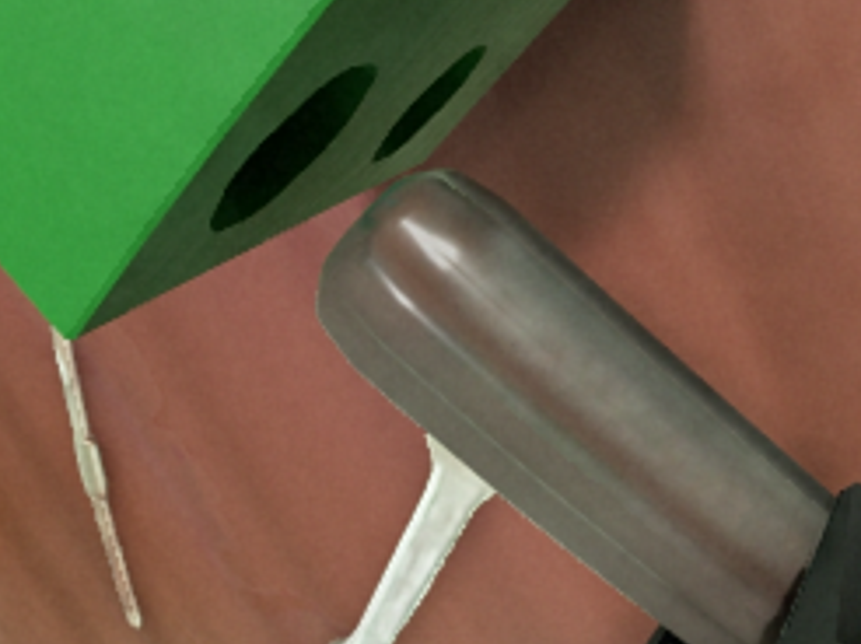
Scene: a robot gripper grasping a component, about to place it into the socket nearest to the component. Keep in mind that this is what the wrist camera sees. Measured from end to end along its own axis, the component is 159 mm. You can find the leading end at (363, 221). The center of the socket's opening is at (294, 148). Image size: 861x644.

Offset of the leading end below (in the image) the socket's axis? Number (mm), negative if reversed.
0.3

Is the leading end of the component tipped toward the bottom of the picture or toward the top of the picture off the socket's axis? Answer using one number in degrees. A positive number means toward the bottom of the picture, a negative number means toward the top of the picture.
1

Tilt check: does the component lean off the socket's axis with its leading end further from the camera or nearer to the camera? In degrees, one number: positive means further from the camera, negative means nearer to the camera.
1
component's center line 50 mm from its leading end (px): (764, 572)
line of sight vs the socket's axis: 78°
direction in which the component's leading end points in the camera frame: [-0.74, -0.67, 0.03]
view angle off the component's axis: 83°
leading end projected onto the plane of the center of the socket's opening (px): (291, 150)
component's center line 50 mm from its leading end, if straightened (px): (756, 577)
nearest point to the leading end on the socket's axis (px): (366, 219)
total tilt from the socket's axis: 1°
